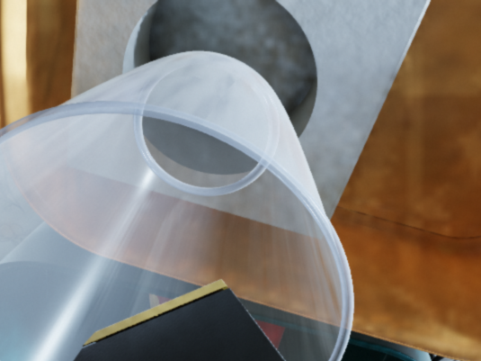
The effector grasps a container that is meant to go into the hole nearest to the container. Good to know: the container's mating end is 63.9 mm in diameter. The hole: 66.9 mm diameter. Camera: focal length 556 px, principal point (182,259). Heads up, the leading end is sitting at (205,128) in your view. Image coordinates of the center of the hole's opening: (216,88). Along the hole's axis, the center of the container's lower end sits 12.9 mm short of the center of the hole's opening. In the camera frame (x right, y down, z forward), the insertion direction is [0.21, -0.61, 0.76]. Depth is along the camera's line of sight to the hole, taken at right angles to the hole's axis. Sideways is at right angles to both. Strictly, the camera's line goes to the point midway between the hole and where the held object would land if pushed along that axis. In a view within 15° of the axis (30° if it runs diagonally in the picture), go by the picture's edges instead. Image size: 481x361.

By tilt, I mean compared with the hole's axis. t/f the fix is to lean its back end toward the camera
false
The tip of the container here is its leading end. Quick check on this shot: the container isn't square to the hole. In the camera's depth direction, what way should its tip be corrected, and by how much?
Toward the camera, 4°
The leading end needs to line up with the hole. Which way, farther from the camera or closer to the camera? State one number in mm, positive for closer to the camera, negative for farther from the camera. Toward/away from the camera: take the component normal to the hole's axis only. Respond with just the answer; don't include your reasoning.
+8.8
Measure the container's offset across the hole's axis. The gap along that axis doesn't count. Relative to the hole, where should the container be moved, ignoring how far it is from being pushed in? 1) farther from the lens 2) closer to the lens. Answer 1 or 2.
2
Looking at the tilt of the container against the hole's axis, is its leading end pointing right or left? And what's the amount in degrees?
Left, 1°
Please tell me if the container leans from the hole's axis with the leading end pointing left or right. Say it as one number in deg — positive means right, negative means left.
-1
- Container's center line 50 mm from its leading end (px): (177,198)
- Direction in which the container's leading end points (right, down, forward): [0.18, -0.56, 0.81]
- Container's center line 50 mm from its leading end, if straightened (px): (171,209)
